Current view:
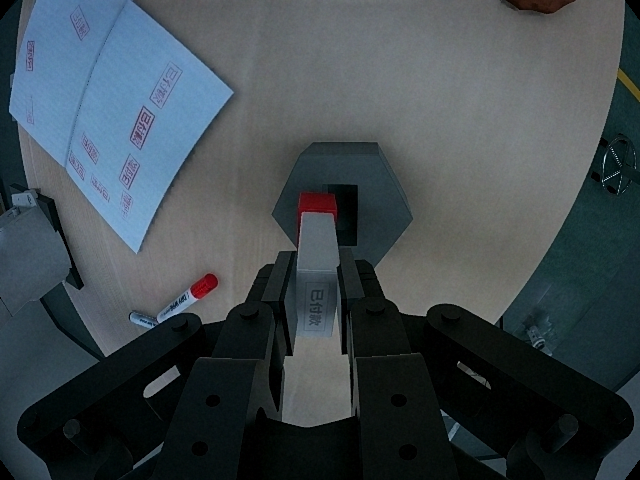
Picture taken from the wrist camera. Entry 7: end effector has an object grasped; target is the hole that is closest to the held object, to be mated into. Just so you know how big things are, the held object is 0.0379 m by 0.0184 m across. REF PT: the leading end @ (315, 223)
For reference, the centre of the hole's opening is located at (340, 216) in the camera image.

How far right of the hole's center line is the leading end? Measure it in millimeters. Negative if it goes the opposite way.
-12
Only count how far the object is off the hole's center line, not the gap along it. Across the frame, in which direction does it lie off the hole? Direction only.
left
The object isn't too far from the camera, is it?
Yes, it is.
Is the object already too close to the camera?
No
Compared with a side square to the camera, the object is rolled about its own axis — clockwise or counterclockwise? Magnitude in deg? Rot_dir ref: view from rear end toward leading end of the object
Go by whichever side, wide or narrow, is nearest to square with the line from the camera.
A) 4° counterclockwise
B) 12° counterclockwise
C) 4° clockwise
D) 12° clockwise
C
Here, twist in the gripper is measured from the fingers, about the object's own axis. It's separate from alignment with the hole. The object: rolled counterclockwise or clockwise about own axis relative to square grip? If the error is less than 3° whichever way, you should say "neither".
clockwise
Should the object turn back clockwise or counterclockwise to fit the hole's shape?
counterclockwise
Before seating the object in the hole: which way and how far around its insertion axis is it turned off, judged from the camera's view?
clockwise 7°
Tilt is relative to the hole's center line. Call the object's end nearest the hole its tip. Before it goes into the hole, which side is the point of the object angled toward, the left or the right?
It's angled toward the left.
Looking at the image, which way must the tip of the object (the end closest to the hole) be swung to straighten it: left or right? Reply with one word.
right
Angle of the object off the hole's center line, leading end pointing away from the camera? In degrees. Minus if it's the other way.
3
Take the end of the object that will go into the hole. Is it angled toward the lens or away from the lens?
Away from the lens
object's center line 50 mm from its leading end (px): (315, 280)
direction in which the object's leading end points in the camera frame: [-0.02, -0.51, 0.86]
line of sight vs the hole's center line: 27°
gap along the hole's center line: 6 mm
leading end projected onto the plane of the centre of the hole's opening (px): (317, 219)
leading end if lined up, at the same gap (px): (339, 221)
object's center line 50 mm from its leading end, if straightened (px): (292, 280)
